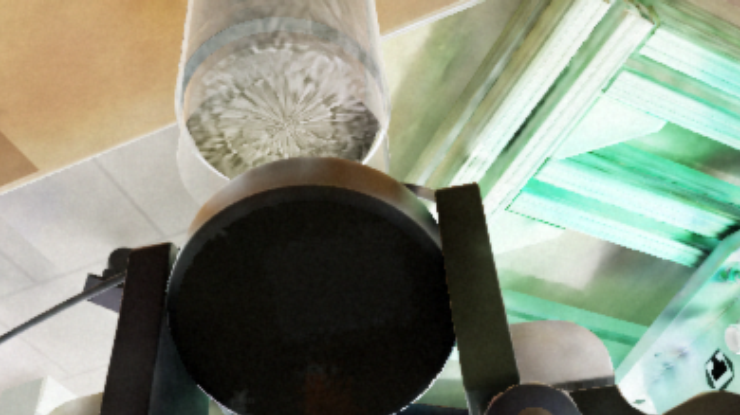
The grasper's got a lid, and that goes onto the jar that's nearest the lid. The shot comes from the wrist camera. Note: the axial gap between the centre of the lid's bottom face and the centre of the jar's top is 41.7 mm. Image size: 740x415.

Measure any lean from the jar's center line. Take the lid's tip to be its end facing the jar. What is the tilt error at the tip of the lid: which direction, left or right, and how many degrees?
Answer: Right, 4°
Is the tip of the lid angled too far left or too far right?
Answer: Too far right
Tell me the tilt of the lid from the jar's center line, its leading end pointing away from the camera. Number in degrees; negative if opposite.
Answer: 19
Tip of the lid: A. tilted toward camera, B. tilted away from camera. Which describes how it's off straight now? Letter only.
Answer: B
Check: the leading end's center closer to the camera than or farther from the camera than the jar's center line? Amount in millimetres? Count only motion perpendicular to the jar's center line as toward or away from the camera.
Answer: 0.2 mm farther
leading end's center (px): (316, 283)
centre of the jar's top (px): (284, 125)
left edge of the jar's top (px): (189, 126)
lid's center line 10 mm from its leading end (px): (314, 315)
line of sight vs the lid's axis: 30°
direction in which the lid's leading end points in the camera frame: [-0.03, -0.49, 0.87]
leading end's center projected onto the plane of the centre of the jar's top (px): (309, 125)
